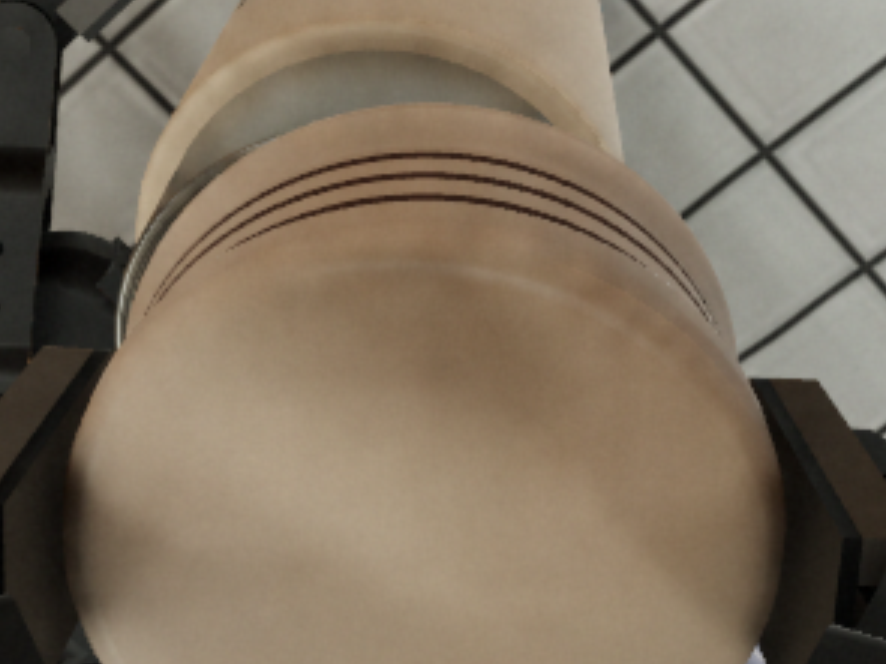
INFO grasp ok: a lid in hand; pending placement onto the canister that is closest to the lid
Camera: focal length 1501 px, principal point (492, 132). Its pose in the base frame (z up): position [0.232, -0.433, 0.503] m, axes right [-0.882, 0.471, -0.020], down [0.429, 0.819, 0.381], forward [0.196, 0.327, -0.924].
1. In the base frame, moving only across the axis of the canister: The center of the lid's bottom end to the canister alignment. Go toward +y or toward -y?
-y
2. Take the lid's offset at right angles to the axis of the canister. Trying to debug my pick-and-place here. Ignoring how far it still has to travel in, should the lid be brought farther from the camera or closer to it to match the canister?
Farther
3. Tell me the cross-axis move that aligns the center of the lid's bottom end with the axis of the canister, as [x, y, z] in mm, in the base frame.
[8.2, -1.8, 0.0]
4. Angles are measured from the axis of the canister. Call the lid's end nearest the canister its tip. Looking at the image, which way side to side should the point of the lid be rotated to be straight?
Right
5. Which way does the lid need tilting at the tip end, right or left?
Right
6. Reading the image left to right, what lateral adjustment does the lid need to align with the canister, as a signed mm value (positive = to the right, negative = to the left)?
-8 mm
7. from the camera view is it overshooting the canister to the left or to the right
to the right
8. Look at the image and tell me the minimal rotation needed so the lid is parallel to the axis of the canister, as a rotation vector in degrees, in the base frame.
[1, 2, 0]
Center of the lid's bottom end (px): (432, 383)
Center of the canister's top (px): (365, 359)
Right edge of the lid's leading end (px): (728, 419)
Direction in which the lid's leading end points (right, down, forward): [-0.02, -0.38, 0.92]
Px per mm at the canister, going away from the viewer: 7.7
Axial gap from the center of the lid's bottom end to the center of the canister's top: 8 mm
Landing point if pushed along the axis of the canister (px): (436, 343)
